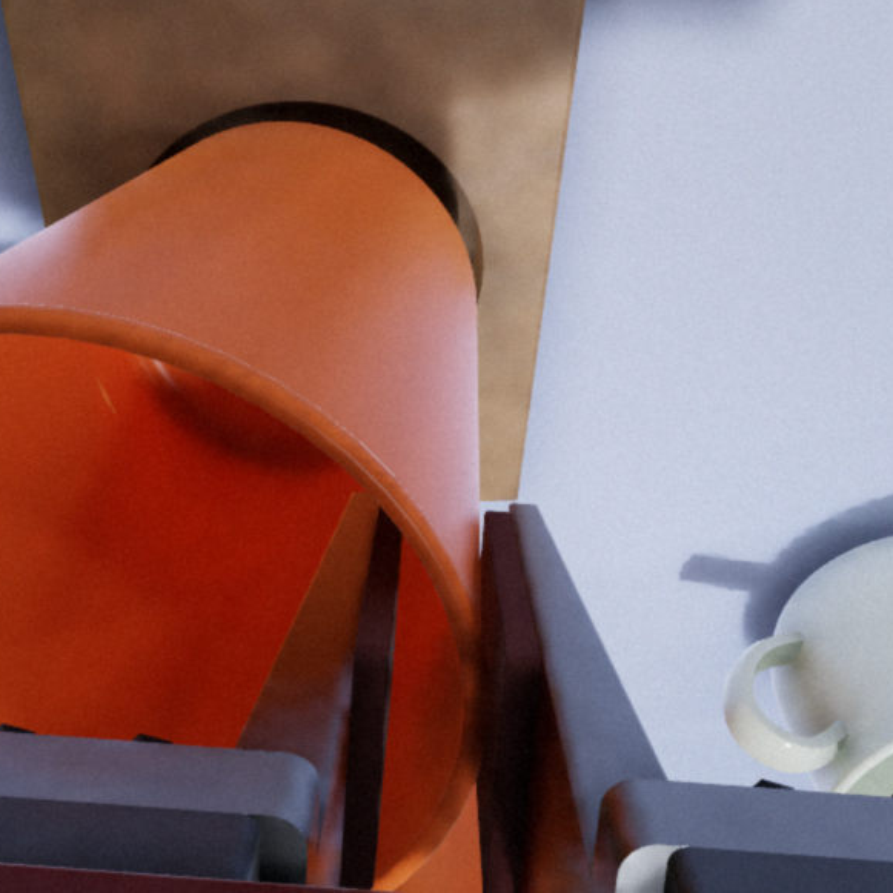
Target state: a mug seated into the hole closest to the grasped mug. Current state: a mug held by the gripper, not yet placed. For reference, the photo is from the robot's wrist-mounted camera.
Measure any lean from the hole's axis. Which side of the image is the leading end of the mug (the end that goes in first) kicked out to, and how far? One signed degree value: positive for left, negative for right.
-10.4°
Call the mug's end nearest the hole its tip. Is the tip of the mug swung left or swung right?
It's swung right.
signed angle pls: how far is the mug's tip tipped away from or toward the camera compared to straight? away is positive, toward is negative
+9.9°
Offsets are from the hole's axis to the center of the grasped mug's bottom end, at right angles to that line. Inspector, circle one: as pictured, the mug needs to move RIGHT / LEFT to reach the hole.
Right
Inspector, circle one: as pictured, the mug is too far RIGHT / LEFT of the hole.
Left
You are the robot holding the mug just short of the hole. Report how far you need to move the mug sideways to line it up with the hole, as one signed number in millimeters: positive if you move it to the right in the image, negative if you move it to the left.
+1.0 mm
